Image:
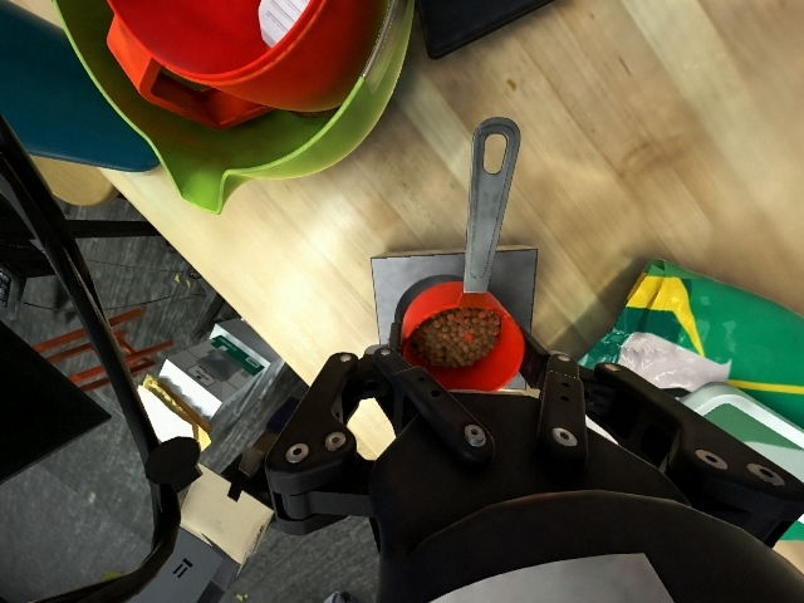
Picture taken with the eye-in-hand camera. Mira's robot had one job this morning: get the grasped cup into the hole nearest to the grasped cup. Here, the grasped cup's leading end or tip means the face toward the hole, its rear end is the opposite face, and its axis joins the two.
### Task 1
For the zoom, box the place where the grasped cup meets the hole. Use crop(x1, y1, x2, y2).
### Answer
crop(350, 220, 560, 430)
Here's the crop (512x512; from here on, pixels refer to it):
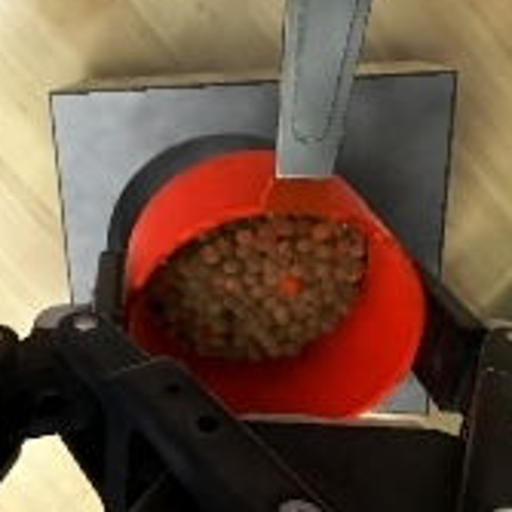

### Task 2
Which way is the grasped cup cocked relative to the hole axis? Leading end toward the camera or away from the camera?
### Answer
Toward

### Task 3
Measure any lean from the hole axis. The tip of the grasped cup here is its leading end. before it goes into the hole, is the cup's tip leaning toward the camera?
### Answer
yes

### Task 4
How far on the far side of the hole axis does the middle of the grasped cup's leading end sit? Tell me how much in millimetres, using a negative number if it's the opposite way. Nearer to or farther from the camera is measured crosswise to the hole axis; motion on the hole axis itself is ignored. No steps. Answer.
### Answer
-2.5

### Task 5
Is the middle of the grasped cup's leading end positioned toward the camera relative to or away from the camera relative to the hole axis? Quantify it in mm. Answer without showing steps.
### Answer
Toward, 2.5 mm
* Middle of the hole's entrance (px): (228, 256)
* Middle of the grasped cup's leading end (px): (248, 262)
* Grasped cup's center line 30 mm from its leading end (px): (268, 328)
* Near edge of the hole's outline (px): (229, 132)
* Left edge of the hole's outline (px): (106, 252)
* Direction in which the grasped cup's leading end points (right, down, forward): [0.02, -0.45, 0.90]
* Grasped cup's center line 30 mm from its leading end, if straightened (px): (250, 309)
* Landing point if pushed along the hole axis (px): (248, 249)
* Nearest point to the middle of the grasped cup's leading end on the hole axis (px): (227, 269)
